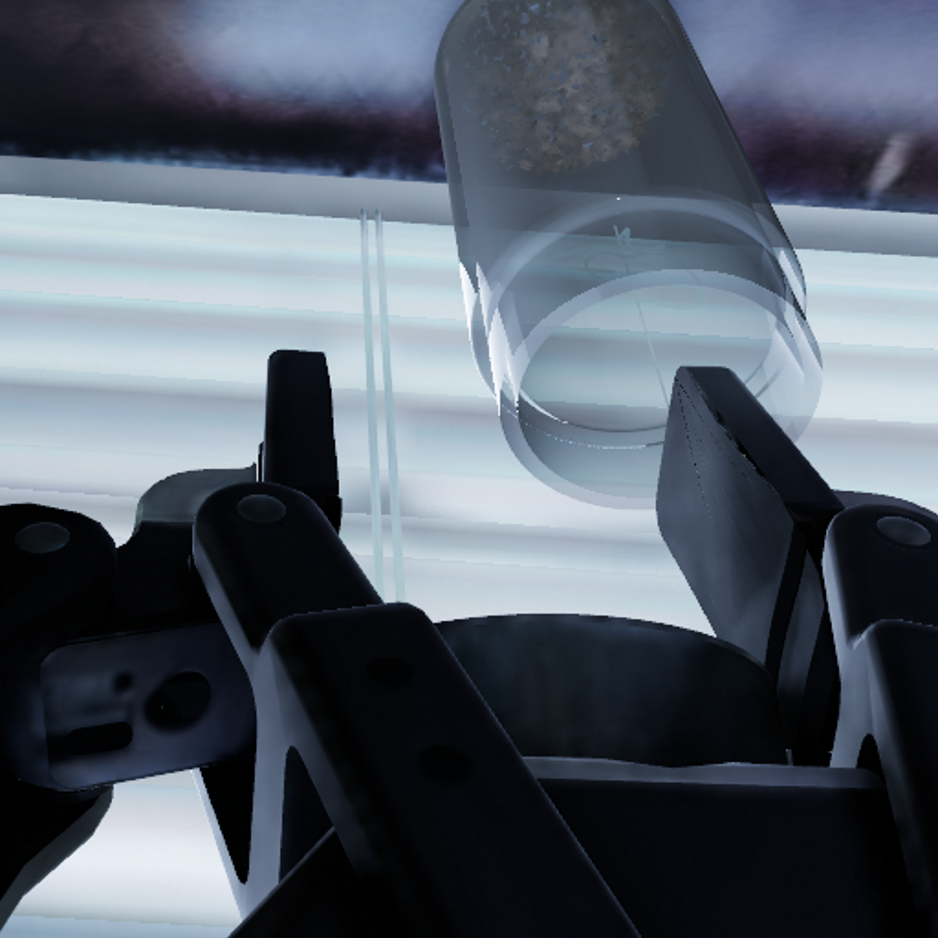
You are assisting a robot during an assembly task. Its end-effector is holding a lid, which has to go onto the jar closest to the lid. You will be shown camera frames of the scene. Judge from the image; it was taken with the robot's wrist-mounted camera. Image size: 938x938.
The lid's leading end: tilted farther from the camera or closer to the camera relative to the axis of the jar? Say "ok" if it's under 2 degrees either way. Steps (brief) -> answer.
If it were straight, the lid would be seen about 53° from end-on
It's seen about 73° from end-on
Its back end leans 73 - 53 = 20° farther from the camera, so its leading end points closer to the camera
Answer: closer

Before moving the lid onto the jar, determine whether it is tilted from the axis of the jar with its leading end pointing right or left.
right

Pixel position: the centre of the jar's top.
x=659, y=397

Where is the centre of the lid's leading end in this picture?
x=536, y=693

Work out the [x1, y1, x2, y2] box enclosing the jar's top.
[499, 268, 824, 511]

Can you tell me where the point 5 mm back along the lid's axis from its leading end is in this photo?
x=540, y=746

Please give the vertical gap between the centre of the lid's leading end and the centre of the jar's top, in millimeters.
40.0

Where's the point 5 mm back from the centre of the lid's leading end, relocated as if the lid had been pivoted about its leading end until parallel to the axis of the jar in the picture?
x=543, y=738
